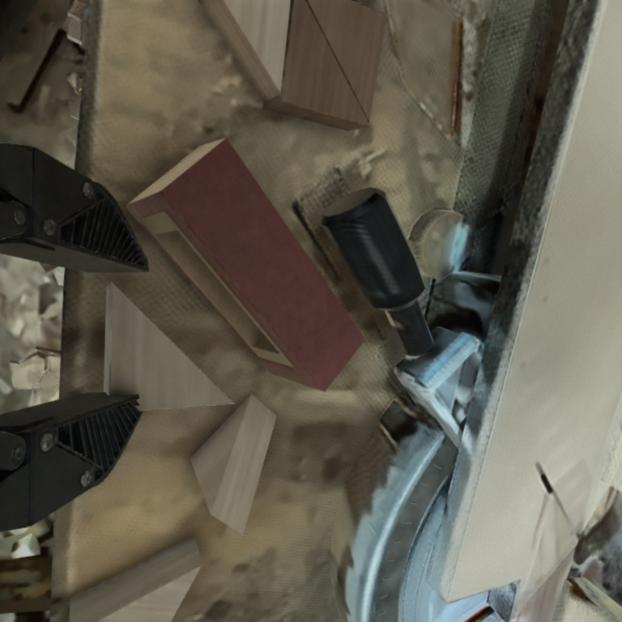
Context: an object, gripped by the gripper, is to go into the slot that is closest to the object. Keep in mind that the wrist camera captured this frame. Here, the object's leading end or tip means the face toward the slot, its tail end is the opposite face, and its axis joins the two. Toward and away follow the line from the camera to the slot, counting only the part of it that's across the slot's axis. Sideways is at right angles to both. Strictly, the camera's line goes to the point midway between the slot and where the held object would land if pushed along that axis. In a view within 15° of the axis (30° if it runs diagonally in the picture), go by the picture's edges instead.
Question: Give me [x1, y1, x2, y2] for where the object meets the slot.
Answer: [40, 100, 380, 440]
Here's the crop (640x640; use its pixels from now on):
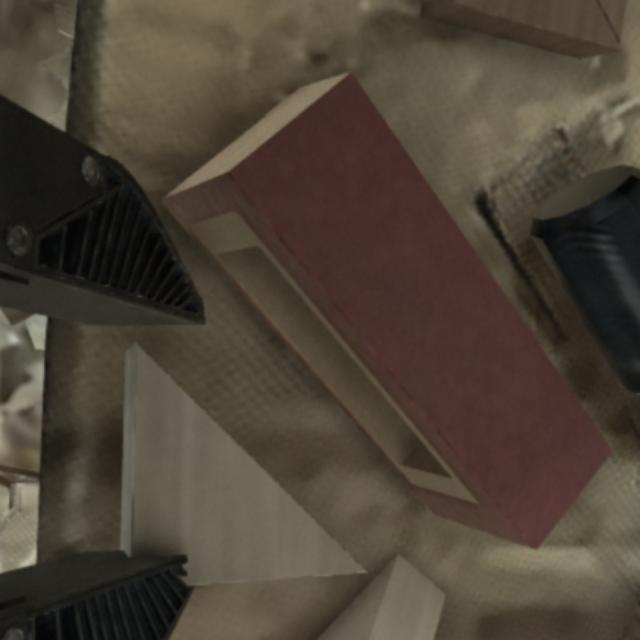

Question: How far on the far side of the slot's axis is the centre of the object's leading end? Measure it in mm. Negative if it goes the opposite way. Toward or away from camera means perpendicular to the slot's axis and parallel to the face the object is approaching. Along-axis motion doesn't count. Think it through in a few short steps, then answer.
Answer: Leading end at (247, 462), slot at (338, 369)
Gap along the axis ≈ 31.4 mm
Pushed straight in, it lands at (341, 368)
Its miss has a component of 3.2 px towards the camera
Scale that way ≈ 1.19 px/mm
Offset = 3.2 / 1.19 = 2.7 mm
Answer: -2.7

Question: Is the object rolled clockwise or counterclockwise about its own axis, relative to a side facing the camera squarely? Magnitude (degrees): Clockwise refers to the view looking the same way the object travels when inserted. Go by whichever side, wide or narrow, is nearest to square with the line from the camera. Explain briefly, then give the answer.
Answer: Across its leading end, its midline runs from (130, 346) to (352, 566)
Square to the camera, that would run from (129, 350) to (358, 567)
So it's rolled about 9° clockwise
Answer: Clockwise, 9 degrees

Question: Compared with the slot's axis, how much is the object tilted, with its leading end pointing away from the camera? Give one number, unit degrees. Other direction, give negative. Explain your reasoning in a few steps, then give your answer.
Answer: If it were straight, the object would be seen about 82° from end-on
It's seen about 83° from end-on
Its tail end leans 83 - 82 = 1° away from the camera, so its leading end points towards the camera
Answer: -1

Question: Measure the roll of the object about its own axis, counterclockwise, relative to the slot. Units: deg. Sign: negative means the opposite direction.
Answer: +10

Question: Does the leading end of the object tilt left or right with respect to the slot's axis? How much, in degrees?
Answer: Right, 1 degree

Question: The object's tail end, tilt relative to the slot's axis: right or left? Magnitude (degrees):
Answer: Left, 1 degree
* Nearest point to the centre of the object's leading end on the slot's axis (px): (245, 463)
